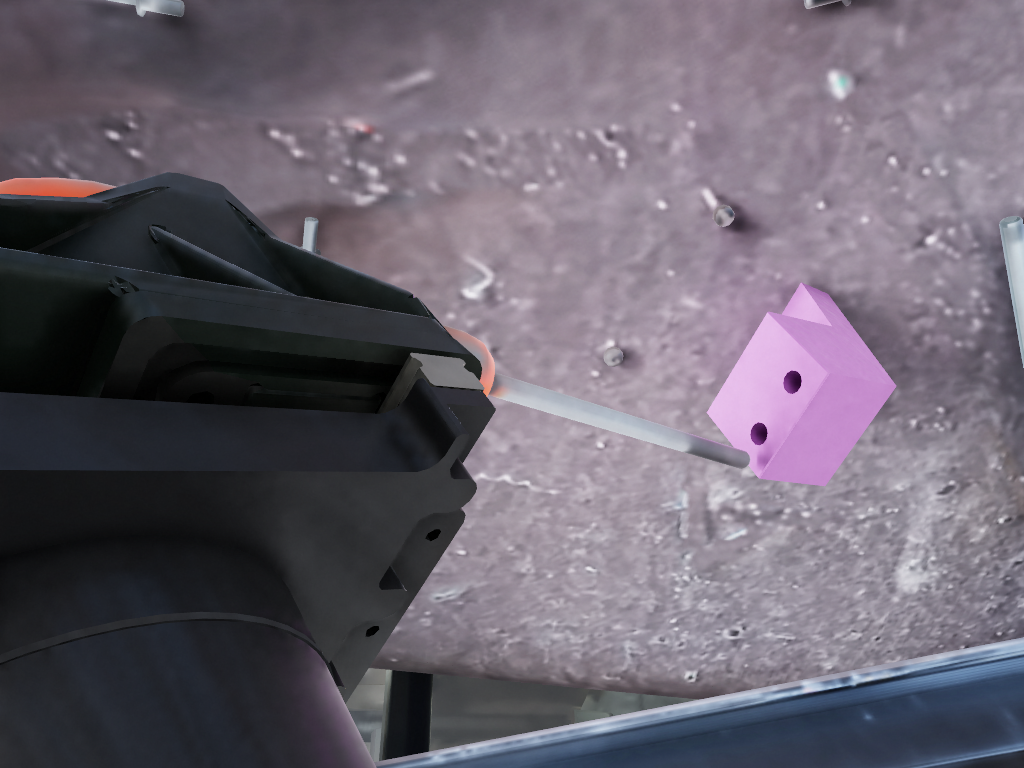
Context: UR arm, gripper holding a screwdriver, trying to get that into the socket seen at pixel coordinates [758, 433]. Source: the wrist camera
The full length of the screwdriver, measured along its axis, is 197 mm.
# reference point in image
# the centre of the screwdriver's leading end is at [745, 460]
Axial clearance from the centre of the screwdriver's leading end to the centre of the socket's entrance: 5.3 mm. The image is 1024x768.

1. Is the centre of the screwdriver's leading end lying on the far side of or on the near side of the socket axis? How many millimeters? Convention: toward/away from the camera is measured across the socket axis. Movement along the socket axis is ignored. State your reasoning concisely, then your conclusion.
Leading end at [745, 460], socket at [758, 433]
Gap along the axis ≈ 5.3 mm
Pushed straight in, it lands at [759, 462]
Its miss has a component of 4.5 px to the near side
Scale that way ≈ 2.52 px/mm
Offset = 4.5 / 2.52 = 1.8 mm
=> 1.8 mm to the near side
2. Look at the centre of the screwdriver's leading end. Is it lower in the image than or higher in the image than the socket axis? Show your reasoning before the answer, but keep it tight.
Leading end at [745, 460], socket at [758, 433]
Gap along the axis ≈ 5.3 mm
Pushed straight in, it lands at [759, 462]
Its miss has a component of 28.5 px toward the bottom of the picture
Scale that way ≈ 3.5 px/mm
Offset = 28.5 / 3.5 = 8.1 mm
=> lower
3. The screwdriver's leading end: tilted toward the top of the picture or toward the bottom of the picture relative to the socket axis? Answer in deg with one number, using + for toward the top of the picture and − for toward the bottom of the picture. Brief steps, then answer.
Leading end at [745, 460]
50 mm back along its center line: [606, 417]
If it were straight, that would be at [600, 442]
The difference has a component of 25.8 px toward the top of the picture
At about 3.9 px/mm, that's 25.8 / 3.9 = 6.6 mm
Its tail end leans asin(6.6 / 50) = 8° that way, so its leading end points toward the bottom of the picture
=> -8
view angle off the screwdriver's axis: 46°
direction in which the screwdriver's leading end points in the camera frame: [0.83, 0.26, 0.48]
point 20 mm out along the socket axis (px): [705, 426]
